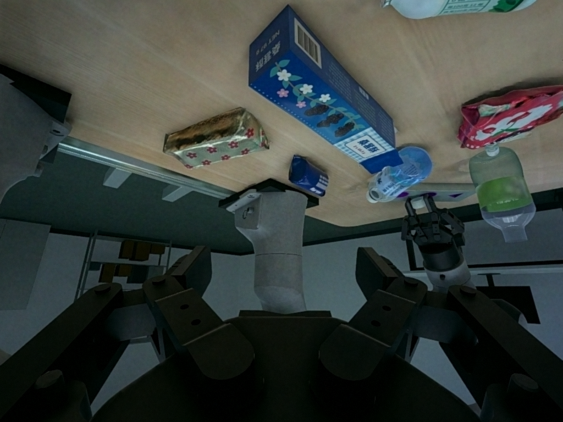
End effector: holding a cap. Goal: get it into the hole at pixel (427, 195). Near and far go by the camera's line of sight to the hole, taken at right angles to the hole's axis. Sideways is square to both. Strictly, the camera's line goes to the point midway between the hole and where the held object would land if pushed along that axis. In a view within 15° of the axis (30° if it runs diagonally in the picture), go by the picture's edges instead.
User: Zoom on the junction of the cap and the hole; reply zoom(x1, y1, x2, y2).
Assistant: zoom(370, 140, 470, 240)
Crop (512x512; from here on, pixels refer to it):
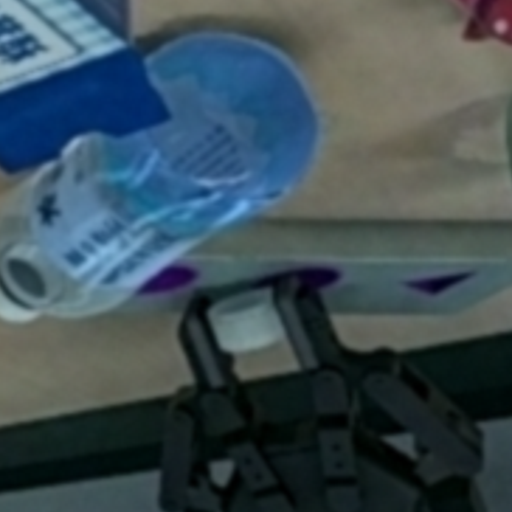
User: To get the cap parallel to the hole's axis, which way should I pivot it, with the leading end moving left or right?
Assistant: right
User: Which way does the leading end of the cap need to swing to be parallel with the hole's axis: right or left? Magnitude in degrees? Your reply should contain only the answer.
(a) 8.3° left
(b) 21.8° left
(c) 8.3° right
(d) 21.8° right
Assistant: c
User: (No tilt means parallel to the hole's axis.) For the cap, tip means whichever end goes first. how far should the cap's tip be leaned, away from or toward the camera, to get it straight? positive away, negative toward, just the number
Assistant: +33.6°
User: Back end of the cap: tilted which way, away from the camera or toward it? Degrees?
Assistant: Away from the camera, 33.6°
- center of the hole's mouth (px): [296, 281]
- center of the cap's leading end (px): [243, 301]
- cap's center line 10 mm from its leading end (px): [251, 322]
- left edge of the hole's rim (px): [255, 288]
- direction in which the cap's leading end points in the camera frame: [-0.40, -0.91, -0.12]
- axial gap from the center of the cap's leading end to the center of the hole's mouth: 8.8 mm
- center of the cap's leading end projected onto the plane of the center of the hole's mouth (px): [240, 283]
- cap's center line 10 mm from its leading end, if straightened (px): [247, 322]
